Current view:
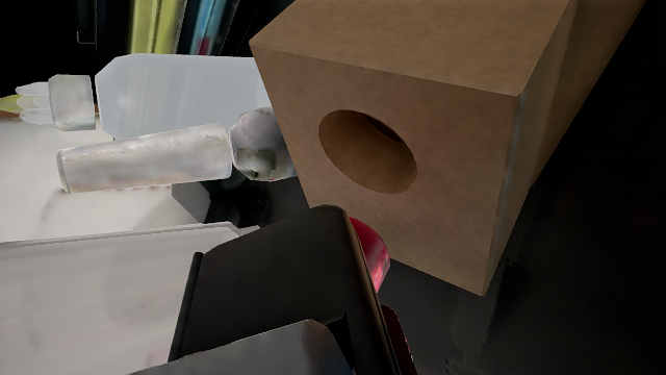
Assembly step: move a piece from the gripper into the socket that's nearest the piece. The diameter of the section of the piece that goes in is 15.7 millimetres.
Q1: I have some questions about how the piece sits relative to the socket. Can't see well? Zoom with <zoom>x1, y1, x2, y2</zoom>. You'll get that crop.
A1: <zoom>240, 60, 510, 330</zoom>
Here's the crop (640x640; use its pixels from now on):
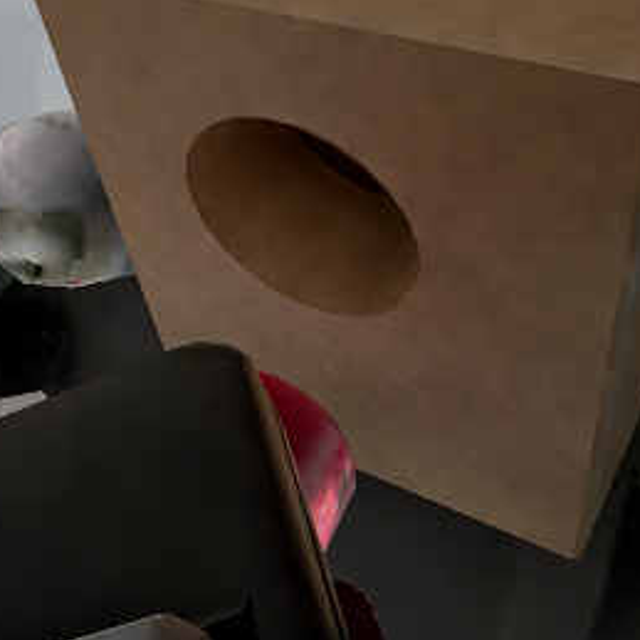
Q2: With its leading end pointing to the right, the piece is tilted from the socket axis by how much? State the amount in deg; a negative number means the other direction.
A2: 3
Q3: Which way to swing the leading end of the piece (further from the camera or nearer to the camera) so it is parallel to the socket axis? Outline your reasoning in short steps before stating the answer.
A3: If it were straight, the piece would be seen about 65° from end-on
It's seen about 57° from end-on
Its rear end leans 65 - 57 = 8° nearer to the camera, so its leading end points further from the camera
=> Nearer
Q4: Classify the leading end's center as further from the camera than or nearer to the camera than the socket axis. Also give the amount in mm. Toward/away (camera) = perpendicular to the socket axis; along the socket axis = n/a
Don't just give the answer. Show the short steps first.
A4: Leading end at [277, 428], socket at [297, 223]
Gap along the axis ≈ 8.6 mm
Pushed straight in, it lands at [335, 338]
Its miss has a component of 73.9 px further from the camera
Scale that way ≈ 7.76 px/mm
Offset = 73.9 / 7.76 = 9.5 mm
=> Further, 9.5 mm
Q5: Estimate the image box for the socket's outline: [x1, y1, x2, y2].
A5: [185, 117, 420, 316]
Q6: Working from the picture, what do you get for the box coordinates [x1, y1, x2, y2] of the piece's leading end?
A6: [195, 353, 365, 497]
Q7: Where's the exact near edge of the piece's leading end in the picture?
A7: [313, 383]
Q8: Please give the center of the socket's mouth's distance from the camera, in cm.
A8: 6.6 cm
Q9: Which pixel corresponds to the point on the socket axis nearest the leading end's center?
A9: [229, 317]
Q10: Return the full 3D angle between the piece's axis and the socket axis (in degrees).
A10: 9 degrees
